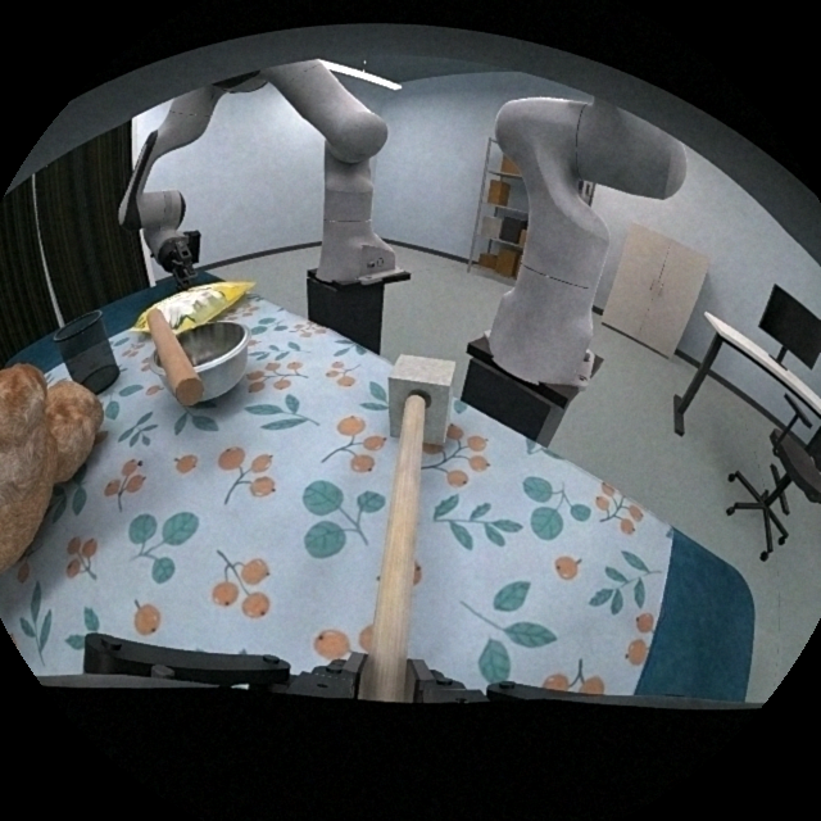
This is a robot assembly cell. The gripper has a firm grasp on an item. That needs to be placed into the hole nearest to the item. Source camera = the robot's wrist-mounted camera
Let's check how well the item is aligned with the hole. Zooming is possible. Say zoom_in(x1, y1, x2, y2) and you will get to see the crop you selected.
zoom_in(370, 350, 500, 480)
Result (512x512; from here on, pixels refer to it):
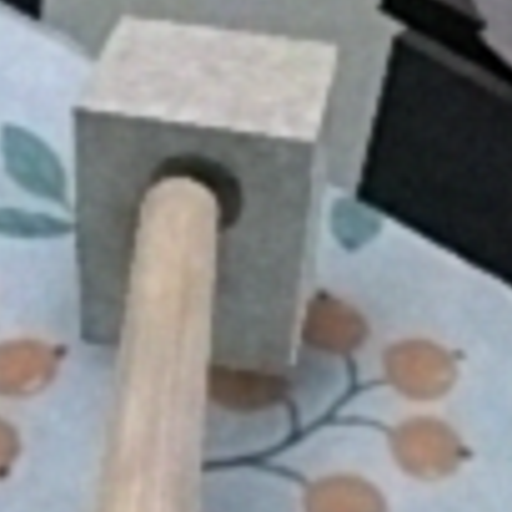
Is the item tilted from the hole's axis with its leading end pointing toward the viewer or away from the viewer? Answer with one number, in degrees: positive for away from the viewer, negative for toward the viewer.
6
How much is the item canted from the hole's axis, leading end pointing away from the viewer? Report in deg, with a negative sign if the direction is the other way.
6
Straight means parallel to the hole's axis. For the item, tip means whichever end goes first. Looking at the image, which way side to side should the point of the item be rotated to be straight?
Right
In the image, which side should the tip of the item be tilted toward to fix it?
Right
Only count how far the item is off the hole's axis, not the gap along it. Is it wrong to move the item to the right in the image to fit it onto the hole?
No
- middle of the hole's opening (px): (195, 195)
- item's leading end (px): (179, 209)
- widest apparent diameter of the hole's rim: 98 px
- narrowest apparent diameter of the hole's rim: 79 px
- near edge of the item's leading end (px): (191, 178)
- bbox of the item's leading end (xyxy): [141, 176, 217, 241]
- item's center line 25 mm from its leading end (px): (172, 277)
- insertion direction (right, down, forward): [0.24, -0.59, 0.77]
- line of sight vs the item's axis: 33°
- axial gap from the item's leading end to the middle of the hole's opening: 5.6 mm
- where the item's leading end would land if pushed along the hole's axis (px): (185, 195)
